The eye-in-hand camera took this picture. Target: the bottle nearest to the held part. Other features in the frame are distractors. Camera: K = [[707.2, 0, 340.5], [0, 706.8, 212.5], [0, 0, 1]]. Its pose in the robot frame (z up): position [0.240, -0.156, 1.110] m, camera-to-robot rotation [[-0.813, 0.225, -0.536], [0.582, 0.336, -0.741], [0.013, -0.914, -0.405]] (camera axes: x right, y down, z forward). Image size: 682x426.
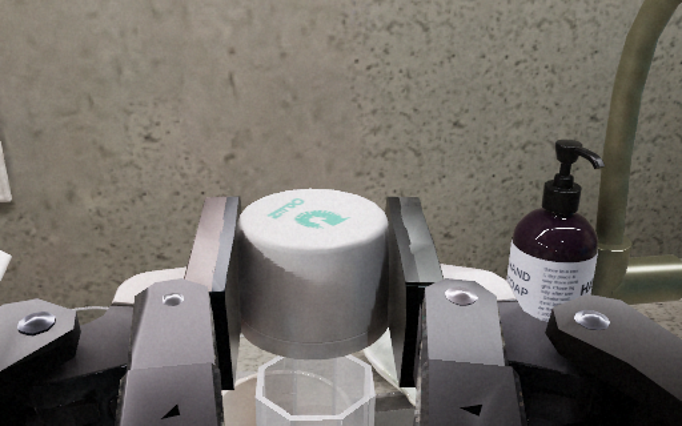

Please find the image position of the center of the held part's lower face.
[313, 314]
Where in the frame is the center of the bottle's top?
[315, 381]
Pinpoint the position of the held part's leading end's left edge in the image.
[236, 315]
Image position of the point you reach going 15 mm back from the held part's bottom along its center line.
[313, 252]
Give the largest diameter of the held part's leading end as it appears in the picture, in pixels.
154
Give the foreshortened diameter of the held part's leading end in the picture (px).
84
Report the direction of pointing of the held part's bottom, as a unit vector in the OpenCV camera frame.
[-0.01, 0.91, 0.42]
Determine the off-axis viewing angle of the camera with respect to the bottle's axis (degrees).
53
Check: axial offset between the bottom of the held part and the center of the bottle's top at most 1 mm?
no
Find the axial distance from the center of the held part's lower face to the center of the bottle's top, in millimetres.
15.4
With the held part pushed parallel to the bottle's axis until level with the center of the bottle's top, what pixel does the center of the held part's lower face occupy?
[313, 374]
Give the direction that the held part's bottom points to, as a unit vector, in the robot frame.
[-0.01, -0.01, -1.00]
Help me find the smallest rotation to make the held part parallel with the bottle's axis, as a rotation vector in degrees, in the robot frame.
[1, -1, 0]
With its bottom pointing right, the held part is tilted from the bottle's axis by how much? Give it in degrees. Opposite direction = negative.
0
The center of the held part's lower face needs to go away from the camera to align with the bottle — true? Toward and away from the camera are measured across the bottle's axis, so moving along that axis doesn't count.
no
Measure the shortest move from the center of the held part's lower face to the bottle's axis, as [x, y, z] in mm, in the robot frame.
[1.1, 2.3, 0.0]
